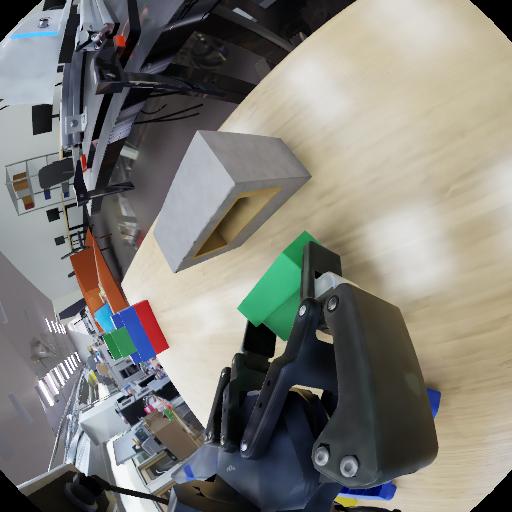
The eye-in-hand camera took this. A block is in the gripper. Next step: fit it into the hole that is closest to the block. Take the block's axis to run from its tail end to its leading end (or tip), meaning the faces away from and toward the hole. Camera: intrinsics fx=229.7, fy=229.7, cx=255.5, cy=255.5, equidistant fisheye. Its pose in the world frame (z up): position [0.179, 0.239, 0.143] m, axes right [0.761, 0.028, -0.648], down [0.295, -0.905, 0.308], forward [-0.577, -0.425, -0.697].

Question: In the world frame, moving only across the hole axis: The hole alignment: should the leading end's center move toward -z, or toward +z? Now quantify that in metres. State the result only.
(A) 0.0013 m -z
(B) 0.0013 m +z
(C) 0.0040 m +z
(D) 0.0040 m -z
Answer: C

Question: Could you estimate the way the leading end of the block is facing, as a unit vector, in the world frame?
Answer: [-0.84, 0.52, 0.17]

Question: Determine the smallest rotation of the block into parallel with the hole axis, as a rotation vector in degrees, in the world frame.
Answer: [-7, -7, -11]
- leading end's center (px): x=268, y=272
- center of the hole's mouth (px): x=232, y=226
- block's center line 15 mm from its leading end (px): x=286, y=288
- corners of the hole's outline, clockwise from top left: x=238, y=198, x=277, y=191, x=227, y=244, x=194, y=257
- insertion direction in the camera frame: [-0.54, -0.83, 0.13]
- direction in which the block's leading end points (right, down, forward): [-0.73, -0.66, 0.14]
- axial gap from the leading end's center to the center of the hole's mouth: 0.0370 m
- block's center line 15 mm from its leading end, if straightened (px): x=281, y=292
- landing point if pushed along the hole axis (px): x=237, y=224
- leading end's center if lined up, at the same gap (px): x=263, y=275
